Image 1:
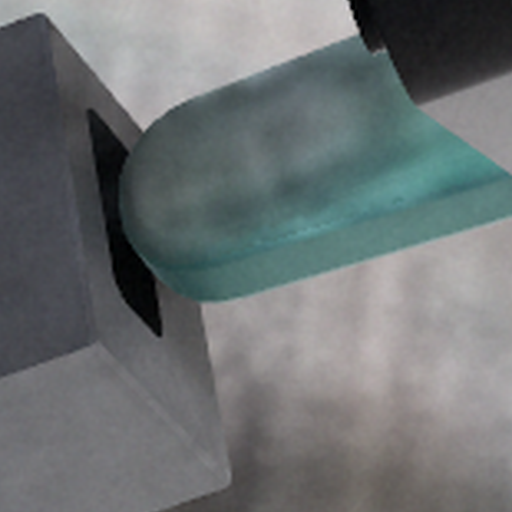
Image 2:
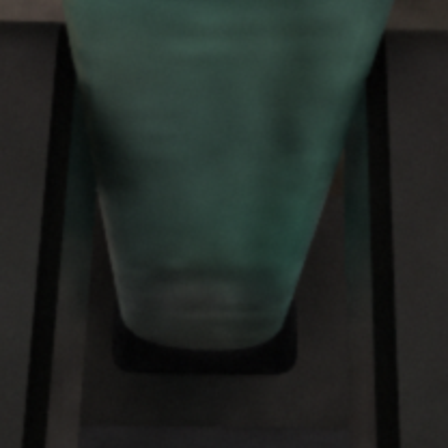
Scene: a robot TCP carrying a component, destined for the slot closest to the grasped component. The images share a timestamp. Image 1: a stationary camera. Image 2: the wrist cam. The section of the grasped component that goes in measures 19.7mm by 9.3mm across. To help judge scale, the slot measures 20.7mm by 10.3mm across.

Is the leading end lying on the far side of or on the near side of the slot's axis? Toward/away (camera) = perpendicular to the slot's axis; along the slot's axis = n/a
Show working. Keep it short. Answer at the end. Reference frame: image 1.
Image 1: leading end at [134, 229], slot at [125, 222]
Image 2: leading end at [204, 315], slot at [204, 330]
Let g be the gap along the axis, d the offset away from image 1's camera, and s the offset downward in image 1
s ≈ 0.9 mm
In image 1 it looks 0.5 mm out along the axis: 0.96 g + 0.27 d = 0.5
In image 2 it looks 1.6 mm out along the axis: 0.32 g + 0.76 d + 0.57 s = 1.6
Solving: g = 0.1 mm, d = 1.4 mm
=> far side

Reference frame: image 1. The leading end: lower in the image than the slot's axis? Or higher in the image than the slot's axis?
lower

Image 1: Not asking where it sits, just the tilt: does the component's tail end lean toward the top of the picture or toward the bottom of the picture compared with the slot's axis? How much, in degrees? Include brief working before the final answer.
Leading end at [134, 229]
20 mm back along its center line: [343, 156]
If it were straight, that would be at [343, 153]
The difference has a component of 2.9 px toward the bottom of the picture
At about 11.53 px/mm, that's 2.9 / 11.53 = 0.3 mm
Its tail end leans asin(0.3 / 20) = 1° that way, so its leading end points toward the top of the picture
=> 1 degree down

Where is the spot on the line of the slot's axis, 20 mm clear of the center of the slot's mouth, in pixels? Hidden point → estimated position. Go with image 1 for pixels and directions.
[335, 145]

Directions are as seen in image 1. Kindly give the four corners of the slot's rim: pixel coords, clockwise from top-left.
[84, 98], [133, 156], [166, 346], [116, 292]

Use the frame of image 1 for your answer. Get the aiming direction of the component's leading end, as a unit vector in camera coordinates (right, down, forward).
[-0.94, 0.31, 0.14]

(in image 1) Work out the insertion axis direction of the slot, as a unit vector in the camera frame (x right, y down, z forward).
[-0.94, 0.32, 0.14]

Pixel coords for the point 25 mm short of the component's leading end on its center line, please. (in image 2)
[209, 230]

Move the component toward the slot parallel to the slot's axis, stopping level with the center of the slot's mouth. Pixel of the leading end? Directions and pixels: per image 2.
[204, 315]

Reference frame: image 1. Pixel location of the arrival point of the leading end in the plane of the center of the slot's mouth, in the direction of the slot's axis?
[132, 230]
